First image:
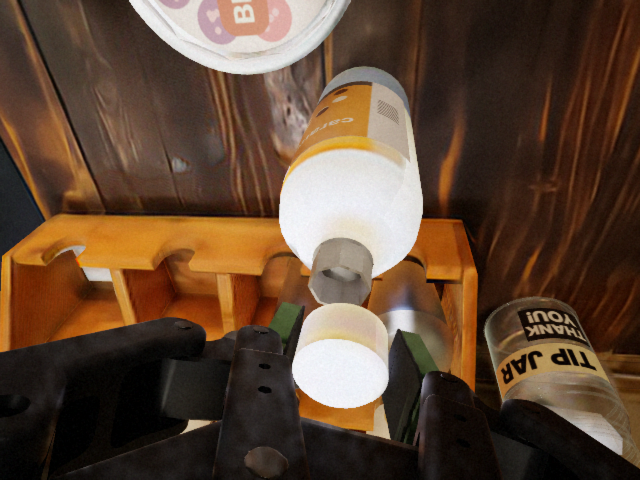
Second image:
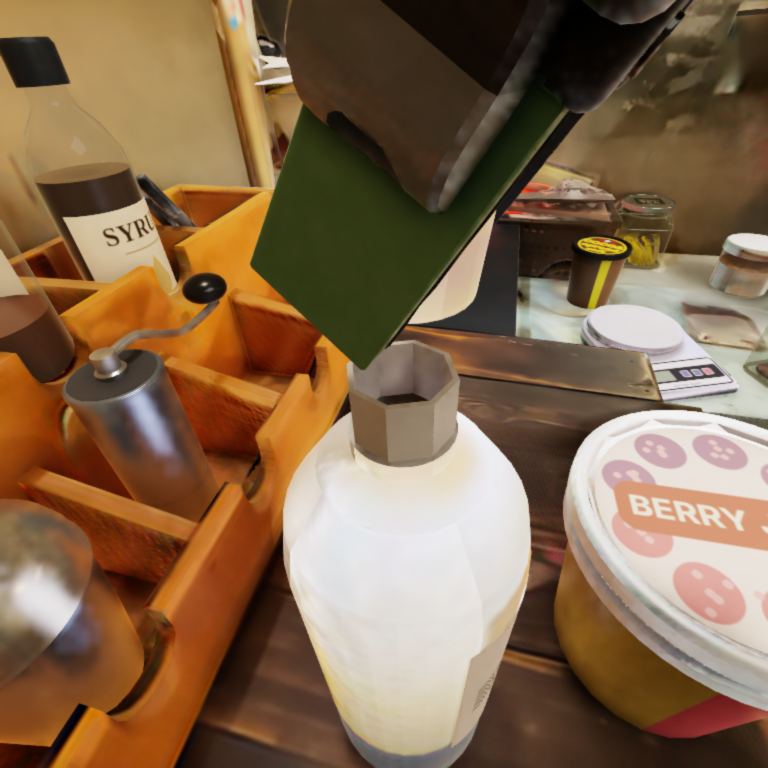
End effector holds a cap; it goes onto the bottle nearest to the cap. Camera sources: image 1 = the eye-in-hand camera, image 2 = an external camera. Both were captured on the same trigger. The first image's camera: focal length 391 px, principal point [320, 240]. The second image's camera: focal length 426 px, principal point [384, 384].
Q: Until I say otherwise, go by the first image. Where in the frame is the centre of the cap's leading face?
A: [344, 336]

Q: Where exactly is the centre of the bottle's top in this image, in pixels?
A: [339, 288]

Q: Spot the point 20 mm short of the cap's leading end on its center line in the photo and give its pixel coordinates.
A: [339, 378]

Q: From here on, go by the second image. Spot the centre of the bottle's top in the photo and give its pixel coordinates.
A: [401, 371]

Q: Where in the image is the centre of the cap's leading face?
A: [390, 277]

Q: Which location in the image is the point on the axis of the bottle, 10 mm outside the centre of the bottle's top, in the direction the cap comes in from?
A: [400, 335]

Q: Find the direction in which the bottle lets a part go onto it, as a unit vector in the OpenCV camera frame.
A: [0.04, 0.78, 0.63]

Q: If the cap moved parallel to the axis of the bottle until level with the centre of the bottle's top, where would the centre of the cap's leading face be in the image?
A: [394, 382]

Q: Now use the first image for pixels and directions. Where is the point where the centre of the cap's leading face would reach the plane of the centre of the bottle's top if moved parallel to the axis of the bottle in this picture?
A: [349, 289]

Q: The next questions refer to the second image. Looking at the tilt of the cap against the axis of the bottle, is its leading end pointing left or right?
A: Left

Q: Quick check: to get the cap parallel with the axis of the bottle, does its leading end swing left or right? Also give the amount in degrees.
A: Right, 7°

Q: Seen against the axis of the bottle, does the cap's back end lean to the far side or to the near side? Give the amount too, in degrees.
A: Near side, 2°

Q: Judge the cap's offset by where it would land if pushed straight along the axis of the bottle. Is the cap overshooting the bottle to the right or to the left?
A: left

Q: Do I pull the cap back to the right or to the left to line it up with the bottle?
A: right

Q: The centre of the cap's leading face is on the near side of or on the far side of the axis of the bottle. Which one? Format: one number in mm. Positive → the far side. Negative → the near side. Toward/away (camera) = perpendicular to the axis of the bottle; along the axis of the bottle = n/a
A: -4.1

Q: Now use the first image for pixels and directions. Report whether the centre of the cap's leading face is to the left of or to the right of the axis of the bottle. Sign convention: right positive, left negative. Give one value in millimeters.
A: 4.4

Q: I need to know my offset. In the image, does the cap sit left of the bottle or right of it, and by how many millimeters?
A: Right of it, 4.4 mm
